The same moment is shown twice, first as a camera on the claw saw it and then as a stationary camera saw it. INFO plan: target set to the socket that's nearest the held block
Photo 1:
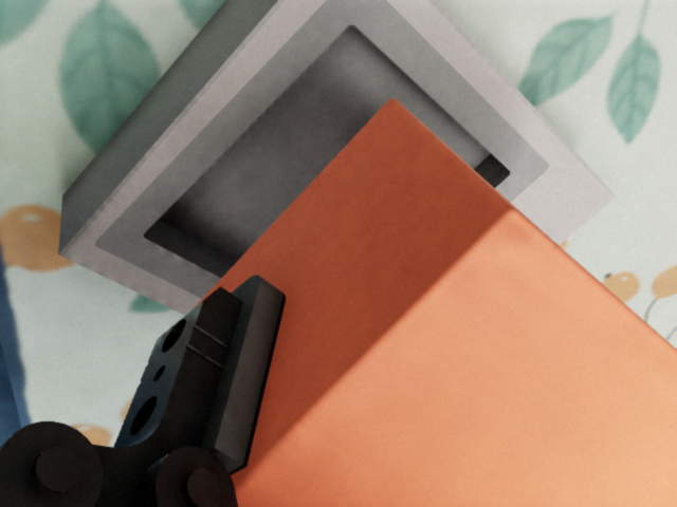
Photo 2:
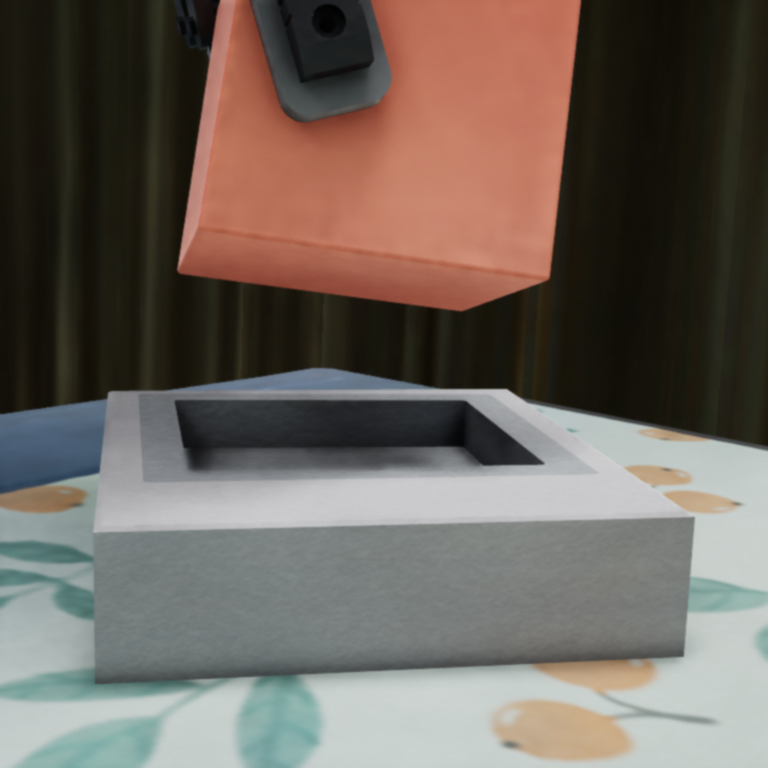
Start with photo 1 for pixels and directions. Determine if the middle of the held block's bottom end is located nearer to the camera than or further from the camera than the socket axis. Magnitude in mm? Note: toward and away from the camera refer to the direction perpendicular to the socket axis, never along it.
3.6 mm further

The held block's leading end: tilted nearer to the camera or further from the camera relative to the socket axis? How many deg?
15° further

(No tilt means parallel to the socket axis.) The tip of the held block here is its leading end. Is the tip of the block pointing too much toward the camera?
No
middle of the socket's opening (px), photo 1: (335, 203)
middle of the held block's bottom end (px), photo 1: (381, 297)
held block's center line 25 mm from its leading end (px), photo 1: (409, 354)
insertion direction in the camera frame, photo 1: [-0.25, -0.61, 0.75]
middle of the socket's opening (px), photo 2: (343, 429)
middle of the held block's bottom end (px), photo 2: (346, 277)
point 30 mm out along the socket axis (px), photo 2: (346, 300)
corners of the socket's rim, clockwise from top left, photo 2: (174, 400), (463, 398), (546, 464), (184, 470)
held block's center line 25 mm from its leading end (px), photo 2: (359, 167)
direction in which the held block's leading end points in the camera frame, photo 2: [-0.11, 0.99, -0.07]
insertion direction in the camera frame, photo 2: [-0.03, 0.98, 0.18]
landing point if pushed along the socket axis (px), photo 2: (342, 432)
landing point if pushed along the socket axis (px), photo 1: (342, 211)

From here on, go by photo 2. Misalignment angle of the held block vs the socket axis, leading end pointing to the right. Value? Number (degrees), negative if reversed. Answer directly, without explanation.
-5
